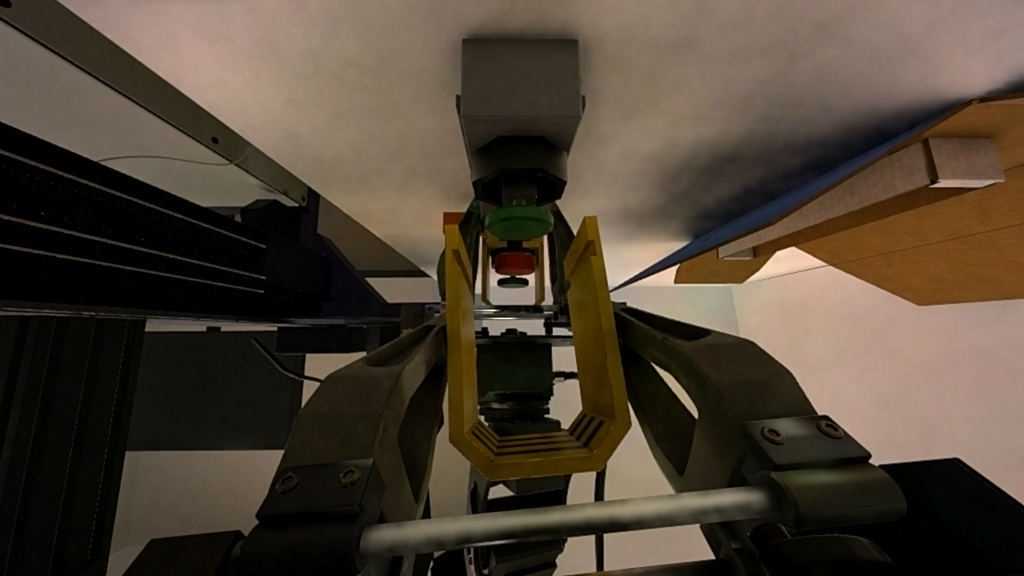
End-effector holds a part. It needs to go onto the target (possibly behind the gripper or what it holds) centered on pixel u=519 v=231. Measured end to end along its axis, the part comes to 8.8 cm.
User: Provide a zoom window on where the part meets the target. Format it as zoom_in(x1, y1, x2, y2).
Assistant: zoom_in(340, 130, 730, 520)
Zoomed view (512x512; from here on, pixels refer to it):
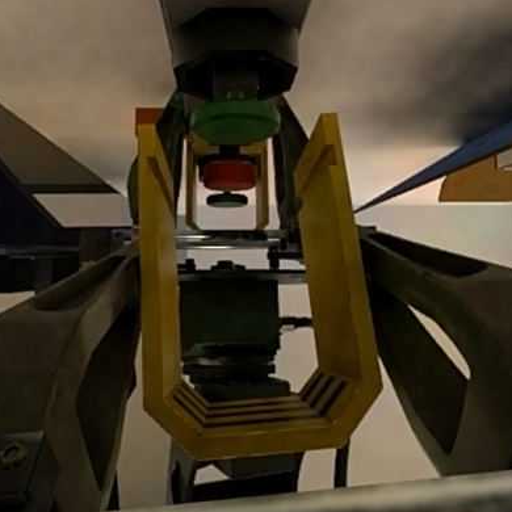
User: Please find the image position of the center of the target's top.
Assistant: [235, 133]
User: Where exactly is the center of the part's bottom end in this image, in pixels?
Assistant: [235, 152]
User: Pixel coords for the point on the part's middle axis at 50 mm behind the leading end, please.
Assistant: [248, 298]
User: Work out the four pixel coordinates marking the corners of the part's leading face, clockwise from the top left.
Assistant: [137, 124], [337, 111], [304, 173], [160, 182]
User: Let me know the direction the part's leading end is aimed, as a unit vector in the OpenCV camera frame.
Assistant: [-0.08, -0.96, 0.28]
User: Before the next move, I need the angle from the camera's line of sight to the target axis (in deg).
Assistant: 72 degrees
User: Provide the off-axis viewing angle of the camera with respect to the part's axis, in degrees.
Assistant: 66 degrees
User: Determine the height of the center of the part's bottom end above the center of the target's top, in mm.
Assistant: 8 mm
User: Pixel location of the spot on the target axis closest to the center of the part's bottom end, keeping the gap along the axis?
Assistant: [235, 155]
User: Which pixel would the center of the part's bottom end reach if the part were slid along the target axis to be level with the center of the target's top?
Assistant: [234, 129]
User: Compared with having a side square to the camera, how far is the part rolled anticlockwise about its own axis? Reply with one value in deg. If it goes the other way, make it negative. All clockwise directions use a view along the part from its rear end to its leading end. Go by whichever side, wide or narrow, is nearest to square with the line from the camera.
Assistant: -4
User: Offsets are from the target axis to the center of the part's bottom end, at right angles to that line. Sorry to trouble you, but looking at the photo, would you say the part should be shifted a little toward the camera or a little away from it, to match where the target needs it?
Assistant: away
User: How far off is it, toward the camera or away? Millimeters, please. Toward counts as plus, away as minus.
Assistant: +4 mm
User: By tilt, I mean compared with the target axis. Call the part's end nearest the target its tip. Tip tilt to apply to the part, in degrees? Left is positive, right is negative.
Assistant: -4°
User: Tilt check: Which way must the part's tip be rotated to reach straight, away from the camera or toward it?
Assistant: The tip must be rotated 8° toward the camera.
